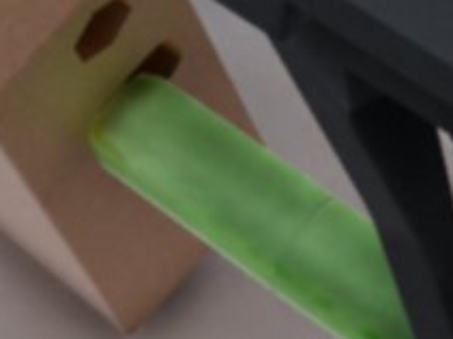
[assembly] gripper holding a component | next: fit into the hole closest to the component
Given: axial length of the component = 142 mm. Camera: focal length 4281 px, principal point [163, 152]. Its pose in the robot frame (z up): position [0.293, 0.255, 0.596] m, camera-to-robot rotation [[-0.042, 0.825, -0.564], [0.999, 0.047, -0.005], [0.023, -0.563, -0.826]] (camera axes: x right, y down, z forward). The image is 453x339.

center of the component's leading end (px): [114, 109]
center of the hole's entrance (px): [138, 89]
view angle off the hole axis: 67°
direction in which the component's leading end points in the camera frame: [-0.75, -0.53, 0.40]
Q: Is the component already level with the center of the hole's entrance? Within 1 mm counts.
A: yes
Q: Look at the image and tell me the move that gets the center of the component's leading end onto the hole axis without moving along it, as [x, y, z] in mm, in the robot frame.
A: [-4.4, 3.9, -1.5]
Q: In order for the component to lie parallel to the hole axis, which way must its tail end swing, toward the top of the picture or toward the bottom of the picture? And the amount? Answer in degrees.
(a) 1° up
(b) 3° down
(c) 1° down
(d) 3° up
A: b
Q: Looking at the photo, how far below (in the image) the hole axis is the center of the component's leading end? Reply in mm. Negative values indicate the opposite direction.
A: 4.5
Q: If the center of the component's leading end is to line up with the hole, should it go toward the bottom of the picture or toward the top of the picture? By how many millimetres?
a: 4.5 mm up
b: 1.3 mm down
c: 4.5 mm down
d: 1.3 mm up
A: a
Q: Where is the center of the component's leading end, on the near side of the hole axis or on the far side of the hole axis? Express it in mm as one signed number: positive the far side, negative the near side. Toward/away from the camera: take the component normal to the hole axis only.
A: -4.0
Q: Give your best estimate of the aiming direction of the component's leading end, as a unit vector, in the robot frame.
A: [-0.63, -0.77, -0.04]
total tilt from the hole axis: 3°
